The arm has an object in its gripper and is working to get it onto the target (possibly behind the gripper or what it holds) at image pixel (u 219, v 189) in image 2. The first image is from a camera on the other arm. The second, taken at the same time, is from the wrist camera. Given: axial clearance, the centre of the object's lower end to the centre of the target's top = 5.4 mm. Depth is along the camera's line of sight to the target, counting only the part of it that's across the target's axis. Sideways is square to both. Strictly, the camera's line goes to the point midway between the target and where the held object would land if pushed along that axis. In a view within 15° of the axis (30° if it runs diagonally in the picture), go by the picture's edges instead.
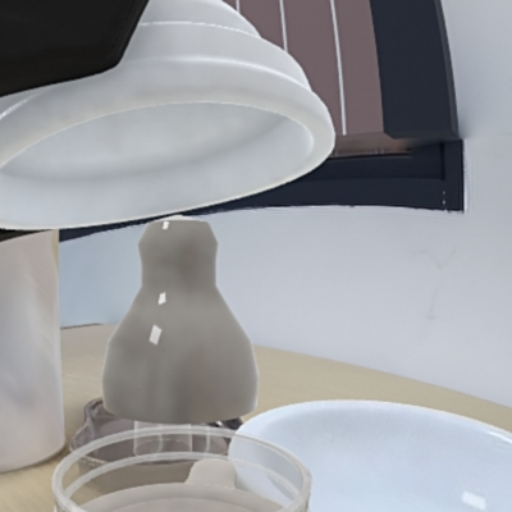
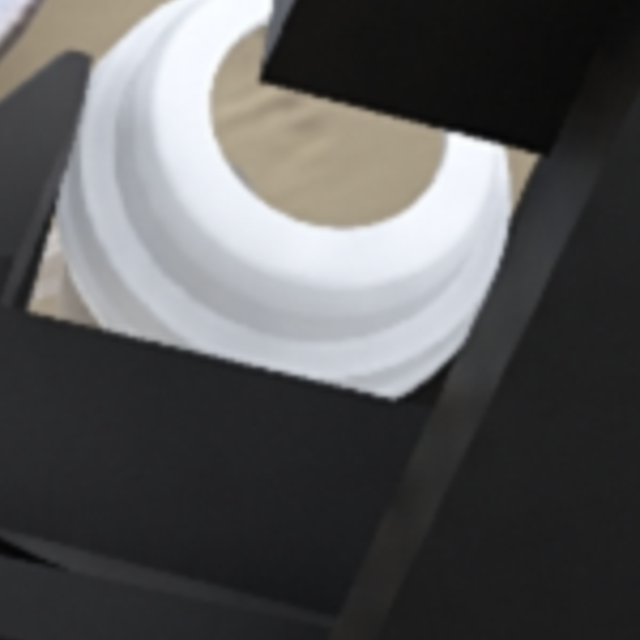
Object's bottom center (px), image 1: [149, 178]
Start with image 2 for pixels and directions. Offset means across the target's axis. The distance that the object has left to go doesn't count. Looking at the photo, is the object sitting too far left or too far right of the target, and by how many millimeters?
Too far right, 6.8 mm
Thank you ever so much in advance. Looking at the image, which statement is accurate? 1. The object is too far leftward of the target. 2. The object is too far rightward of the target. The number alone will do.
2
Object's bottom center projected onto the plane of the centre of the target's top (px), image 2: [264, 228]
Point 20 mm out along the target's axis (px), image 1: [175, 101]
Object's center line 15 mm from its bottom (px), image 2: [311, 149]
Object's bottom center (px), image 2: [279, 204]
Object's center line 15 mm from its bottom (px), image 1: [130, 92]
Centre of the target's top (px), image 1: [178, 219]
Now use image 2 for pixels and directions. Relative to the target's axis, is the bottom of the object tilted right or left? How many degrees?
1 deg right
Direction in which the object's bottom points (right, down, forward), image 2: [-0.22, 0.39, 0.89]
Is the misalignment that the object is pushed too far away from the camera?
No
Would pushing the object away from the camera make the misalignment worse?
No
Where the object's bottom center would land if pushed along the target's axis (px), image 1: [150, 214]
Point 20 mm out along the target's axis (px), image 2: [274, 93]
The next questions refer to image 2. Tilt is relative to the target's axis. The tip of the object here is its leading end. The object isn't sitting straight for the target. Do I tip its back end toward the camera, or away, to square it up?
Away
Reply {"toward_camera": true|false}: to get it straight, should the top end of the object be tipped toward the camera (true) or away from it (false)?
{"toward_camera": false}
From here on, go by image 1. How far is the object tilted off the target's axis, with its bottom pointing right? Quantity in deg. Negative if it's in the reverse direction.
9
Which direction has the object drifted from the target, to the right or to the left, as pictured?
It has drifted to the left.
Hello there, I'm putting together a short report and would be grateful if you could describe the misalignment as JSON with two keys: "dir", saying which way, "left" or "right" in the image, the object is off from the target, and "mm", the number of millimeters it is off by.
{"dir": "left", "mm": 4.0}
